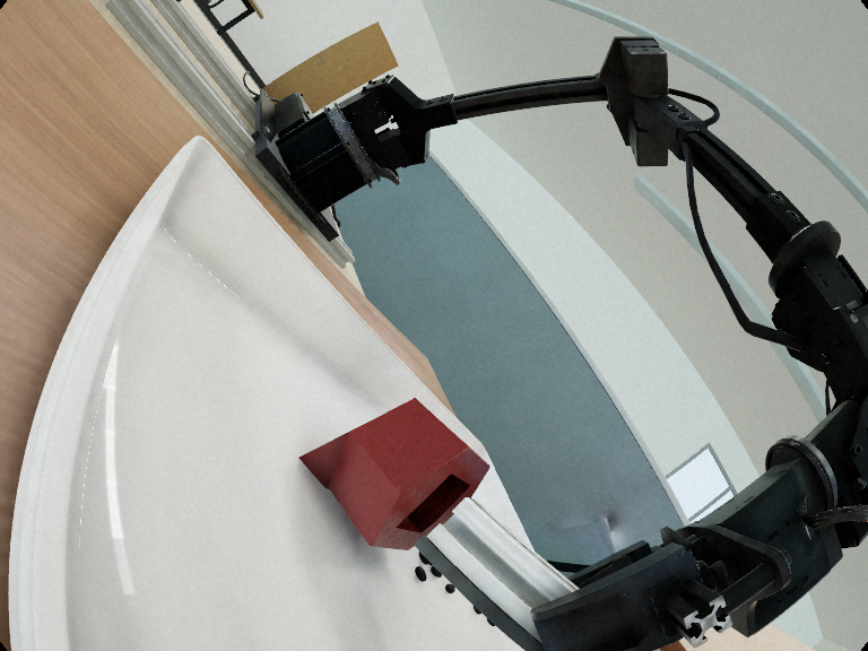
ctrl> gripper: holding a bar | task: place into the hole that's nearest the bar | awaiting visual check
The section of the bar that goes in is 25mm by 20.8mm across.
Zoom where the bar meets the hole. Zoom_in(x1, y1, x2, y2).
zoom_in(360, 410, 600, 650)
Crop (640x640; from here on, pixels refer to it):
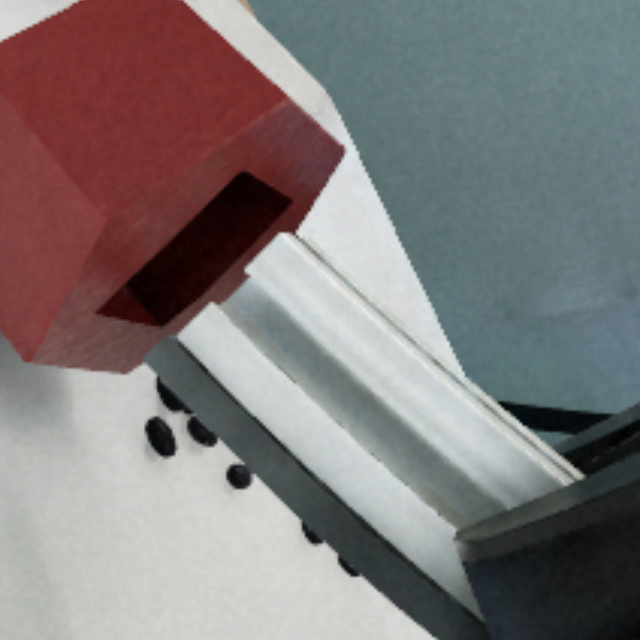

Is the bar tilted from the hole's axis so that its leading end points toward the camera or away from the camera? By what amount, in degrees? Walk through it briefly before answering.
If it were straight, the bar would be seen about 71° from end-on
It's seen about 79° from end-on
Its tail end leans 79 - 71 = 8° away from the camera, so its leading end points toward the camera
Final answer: Toward, 8 deg

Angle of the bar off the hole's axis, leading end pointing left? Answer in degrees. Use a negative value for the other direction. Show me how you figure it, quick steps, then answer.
Leading end at [229, 295]
30 mm back along its center line: [386, 443]
If it were straight, that would be at [382, 445]
The difference has a component of 4.4 px right
At about 7.74 px/mm, that's 4.4 / 7.74 = 0.6 mm
Its tail end leans asin(0.6 / 30) = 1° that way, so its leading end points left
Final answer: 1

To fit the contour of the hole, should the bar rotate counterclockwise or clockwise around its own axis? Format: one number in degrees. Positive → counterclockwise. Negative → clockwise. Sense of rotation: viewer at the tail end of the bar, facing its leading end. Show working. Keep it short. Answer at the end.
Across its leading end, its midline runs from [167, 355] to [292, 231]
Matched to the hole, that would run from [166, 355] to [292, 231]
So it's rolled about 1° counterclockwise
Final answer: -1

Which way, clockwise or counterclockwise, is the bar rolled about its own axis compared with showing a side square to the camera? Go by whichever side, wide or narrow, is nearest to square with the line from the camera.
Counterclockwise

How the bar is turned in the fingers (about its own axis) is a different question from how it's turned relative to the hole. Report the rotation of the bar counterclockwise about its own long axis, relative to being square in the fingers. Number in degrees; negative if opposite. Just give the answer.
-2

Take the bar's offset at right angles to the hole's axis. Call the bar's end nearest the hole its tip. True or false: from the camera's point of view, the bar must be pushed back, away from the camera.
True

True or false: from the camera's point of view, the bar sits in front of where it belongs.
True

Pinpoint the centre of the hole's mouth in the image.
[200, 255]

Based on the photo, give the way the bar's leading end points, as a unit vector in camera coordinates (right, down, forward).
[-0.67, -0.51, 0.54]

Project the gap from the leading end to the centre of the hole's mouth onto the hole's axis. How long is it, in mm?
8.2 mm

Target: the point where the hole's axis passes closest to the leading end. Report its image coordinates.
[238, 294]

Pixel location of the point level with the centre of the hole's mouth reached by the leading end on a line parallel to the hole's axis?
[192, 255]
